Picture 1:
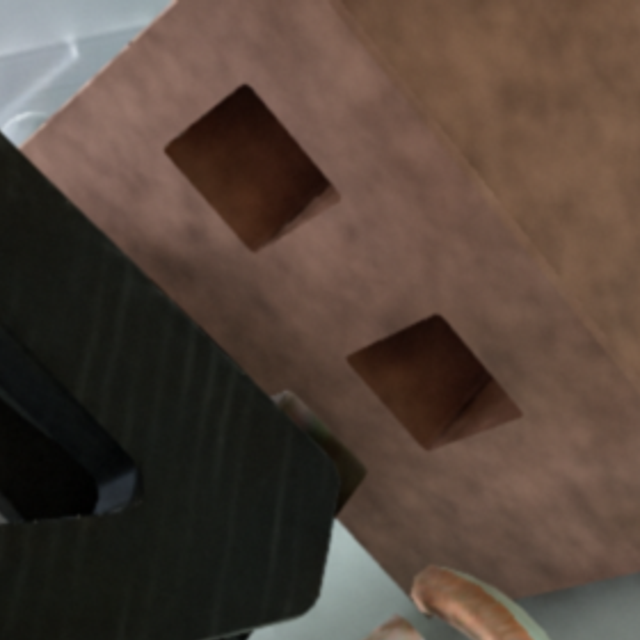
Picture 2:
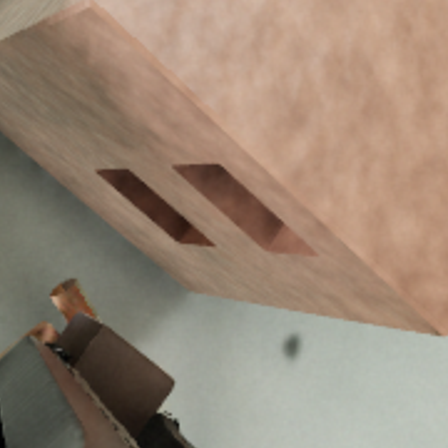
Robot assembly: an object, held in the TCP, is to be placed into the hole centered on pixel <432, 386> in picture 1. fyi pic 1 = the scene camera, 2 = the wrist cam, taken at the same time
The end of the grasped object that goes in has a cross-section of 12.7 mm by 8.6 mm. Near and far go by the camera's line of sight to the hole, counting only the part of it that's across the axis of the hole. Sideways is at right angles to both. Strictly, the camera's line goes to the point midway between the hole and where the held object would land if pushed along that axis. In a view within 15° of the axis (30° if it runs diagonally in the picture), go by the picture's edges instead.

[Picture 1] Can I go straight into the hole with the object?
Not yet. Swing the object's back end 4.3 degrees left, pivoting on its leading end. Turn it 2.7 degrees counterclockwise, as seen from its back end. Shift the object 5 mm right and 6 mm away from the camera. Then guide it straight in.
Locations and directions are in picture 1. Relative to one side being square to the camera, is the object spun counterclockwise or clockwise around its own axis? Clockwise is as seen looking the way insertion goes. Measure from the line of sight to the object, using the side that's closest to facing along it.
Clockwise
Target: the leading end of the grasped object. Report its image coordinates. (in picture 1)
(291, 442)
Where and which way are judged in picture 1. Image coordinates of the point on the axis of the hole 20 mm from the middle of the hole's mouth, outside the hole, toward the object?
(287, 546)
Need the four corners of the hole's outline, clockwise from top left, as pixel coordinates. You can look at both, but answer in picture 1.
(343, 357), (438, 312), (525, 416), (425, 452)
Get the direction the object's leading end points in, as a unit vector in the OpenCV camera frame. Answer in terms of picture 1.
[0.43, -0.72, 0.55]
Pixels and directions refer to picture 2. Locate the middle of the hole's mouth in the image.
(154, 207)
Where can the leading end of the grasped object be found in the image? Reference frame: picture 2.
(128, 344)
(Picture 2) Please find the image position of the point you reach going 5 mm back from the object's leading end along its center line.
(102, 379)
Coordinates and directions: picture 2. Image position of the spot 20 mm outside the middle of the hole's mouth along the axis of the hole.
(59, 338)
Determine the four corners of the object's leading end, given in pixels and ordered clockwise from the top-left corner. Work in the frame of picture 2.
(77, 307), (103, 322), (180, 382), (150, 364)
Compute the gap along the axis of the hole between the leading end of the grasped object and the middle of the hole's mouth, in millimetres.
16
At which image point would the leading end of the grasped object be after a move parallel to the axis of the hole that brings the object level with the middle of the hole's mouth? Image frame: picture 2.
(206, 234)
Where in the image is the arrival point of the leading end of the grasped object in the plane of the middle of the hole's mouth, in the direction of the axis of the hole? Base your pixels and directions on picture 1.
(414, 312)
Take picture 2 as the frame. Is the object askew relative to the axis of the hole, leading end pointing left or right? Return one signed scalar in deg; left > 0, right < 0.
-1.6
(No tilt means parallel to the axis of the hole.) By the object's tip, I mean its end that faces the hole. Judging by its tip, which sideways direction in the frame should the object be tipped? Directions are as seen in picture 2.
Left
